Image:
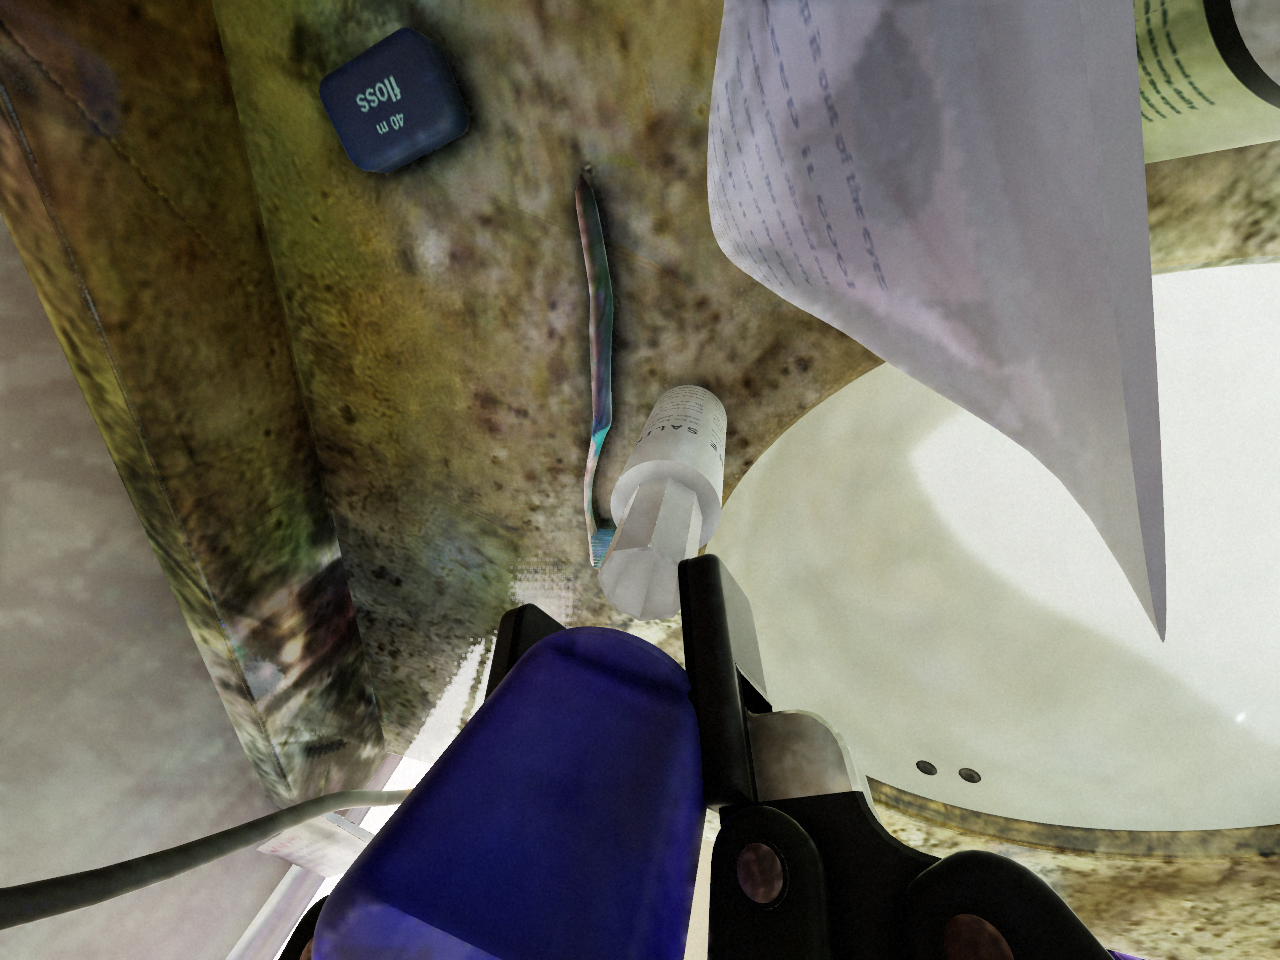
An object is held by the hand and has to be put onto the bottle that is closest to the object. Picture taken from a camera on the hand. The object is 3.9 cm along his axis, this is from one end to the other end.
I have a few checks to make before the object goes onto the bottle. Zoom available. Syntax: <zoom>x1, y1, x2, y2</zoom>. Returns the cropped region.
<zoom>250, 200, 1010, 960</zoom>
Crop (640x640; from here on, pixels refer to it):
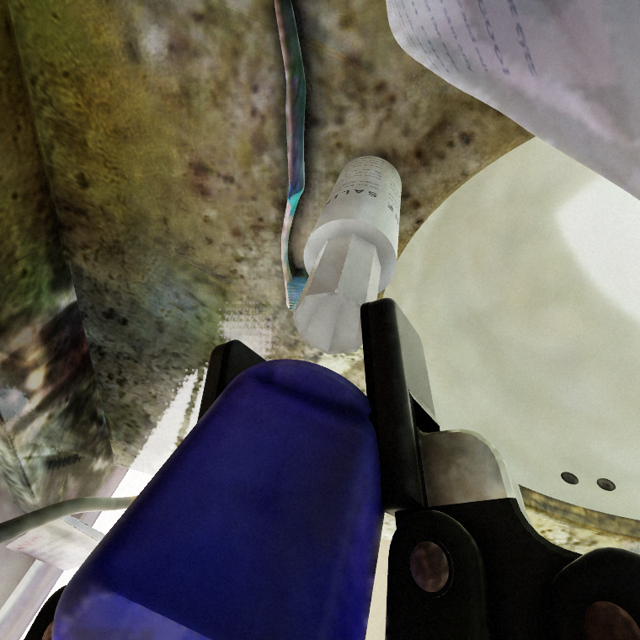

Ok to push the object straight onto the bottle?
No. Swing the object's rear end 7° right and 13° away from the camera, pivoting on its leading end. Move the object 6.6 mm away from the camera. Then guide it straight on.

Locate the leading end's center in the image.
(299, 442)

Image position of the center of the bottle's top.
(331, 324)

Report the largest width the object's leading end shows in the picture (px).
186 px

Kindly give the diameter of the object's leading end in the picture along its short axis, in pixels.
149 px

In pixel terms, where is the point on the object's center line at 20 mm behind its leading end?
(256, 539)

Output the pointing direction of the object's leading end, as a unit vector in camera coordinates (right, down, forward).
[0.24, -0.21, 0.95]

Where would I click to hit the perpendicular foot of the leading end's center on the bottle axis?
(293, 462)
